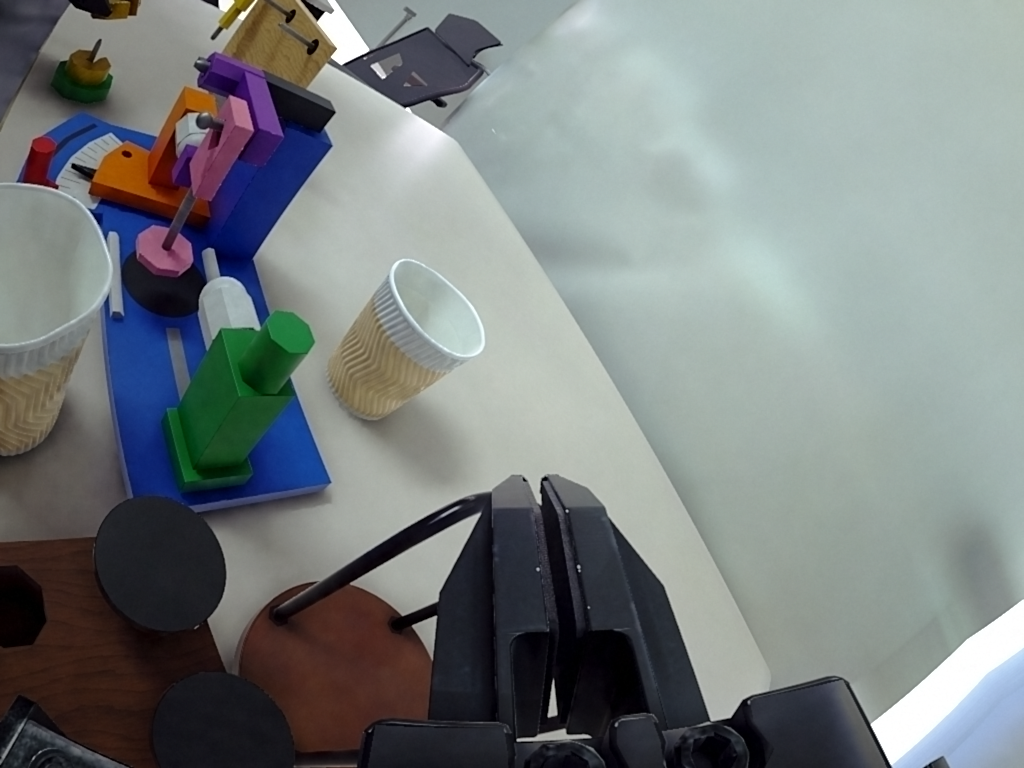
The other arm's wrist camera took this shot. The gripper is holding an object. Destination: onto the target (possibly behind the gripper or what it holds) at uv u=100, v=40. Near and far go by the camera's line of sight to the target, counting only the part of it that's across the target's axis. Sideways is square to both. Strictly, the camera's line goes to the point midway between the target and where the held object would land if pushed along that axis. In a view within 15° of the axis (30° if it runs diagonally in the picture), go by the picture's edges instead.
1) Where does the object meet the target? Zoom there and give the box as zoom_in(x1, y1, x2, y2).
zoom_in(60, 0, 160, 100)
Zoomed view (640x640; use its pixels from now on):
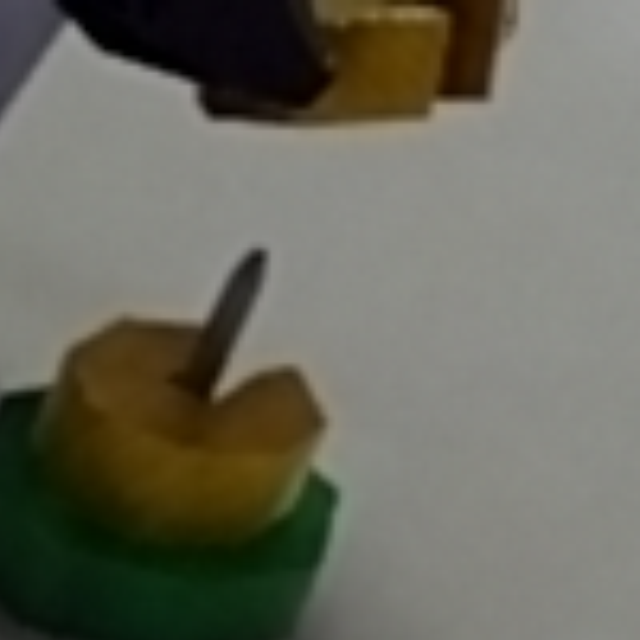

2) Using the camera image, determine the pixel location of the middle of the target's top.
(256, 257)

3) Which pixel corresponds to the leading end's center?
(341, 100)

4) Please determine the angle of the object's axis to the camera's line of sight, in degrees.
80°

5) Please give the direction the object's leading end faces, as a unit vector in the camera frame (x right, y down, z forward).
[-0.42, 0.65, 0.63]

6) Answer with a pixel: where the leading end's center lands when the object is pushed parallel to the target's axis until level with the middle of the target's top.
(258, 270)

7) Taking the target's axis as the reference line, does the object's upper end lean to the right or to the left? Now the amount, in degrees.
left, 19°

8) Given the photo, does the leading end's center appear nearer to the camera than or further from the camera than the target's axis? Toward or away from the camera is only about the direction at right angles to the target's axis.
nearer

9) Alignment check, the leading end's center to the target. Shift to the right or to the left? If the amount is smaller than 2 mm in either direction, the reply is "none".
none
